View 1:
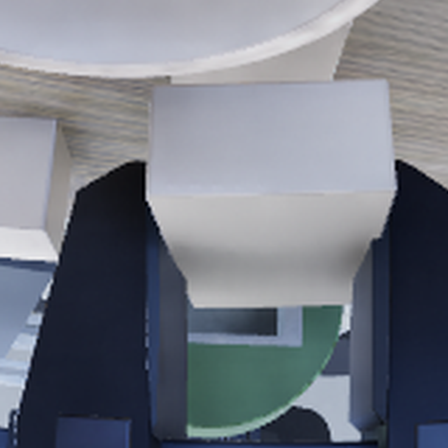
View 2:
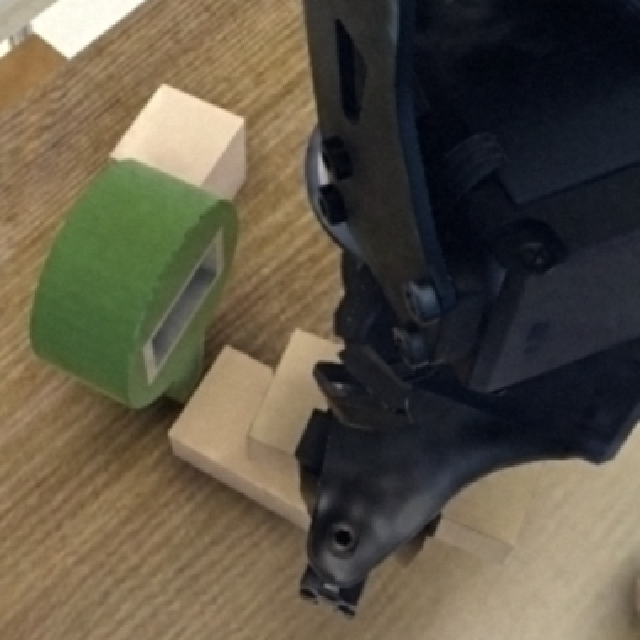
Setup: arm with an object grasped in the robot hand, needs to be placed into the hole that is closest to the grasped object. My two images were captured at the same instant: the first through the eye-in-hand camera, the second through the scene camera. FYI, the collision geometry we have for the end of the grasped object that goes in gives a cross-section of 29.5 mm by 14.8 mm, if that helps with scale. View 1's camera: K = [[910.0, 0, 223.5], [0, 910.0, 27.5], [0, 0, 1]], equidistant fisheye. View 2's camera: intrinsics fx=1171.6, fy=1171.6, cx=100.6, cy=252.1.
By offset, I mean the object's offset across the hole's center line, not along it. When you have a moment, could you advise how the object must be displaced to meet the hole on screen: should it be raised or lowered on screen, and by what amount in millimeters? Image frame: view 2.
Raised, 10 mm
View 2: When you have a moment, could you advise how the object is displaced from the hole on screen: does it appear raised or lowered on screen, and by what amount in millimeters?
Lowered, 10 mm
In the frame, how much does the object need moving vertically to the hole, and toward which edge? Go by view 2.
10 mm, toward the top edge
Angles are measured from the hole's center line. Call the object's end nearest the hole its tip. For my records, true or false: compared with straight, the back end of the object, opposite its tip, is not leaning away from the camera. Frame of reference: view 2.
False
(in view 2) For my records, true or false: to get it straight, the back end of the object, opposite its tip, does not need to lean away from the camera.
True
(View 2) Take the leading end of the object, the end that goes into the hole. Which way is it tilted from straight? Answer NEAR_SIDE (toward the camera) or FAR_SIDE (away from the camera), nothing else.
NEAR_SIDE
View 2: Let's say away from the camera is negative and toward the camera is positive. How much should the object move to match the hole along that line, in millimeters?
-5 mm
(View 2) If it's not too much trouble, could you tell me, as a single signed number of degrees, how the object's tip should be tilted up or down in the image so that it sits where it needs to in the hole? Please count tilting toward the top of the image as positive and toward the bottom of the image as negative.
+5°
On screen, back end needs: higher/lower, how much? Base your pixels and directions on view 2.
Lower, 5°
